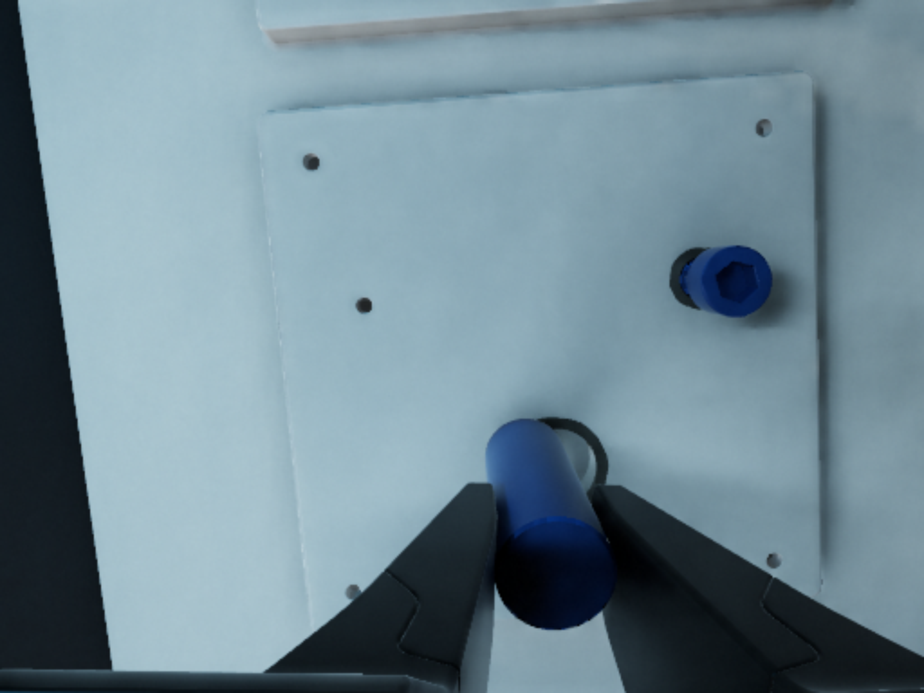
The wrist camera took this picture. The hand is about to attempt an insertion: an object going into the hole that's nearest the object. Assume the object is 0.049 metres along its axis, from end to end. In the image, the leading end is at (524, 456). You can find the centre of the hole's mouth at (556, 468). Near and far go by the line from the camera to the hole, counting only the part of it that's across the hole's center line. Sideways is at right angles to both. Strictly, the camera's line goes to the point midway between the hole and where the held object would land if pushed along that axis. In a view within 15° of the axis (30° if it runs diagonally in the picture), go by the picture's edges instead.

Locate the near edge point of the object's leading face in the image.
(508, 421)
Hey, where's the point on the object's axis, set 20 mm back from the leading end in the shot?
(534, 492)
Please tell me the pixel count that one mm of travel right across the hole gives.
4.8
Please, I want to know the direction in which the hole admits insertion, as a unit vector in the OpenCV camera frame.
[-0.01, -0.11, 0.99]
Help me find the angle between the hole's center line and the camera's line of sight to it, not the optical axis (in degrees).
19 deg
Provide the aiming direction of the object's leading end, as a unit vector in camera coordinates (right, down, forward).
[0.01, -0.15, 0.99]
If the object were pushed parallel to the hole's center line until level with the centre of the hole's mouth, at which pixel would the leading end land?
(522, 450)
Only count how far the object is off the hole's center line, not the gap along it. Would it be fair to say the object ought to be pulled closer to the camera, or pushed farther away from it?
pushed
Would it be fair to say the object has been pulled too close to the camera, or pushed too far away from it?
pulled
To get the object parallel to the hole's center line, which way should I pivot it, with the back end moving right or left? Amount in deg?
Right, 2 deg
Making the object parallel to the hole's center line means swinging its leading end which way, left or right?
Left
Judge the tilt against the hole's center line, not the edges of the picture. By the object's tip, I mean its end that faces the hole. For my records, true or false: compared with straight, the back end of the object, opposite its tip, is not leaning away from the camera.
False
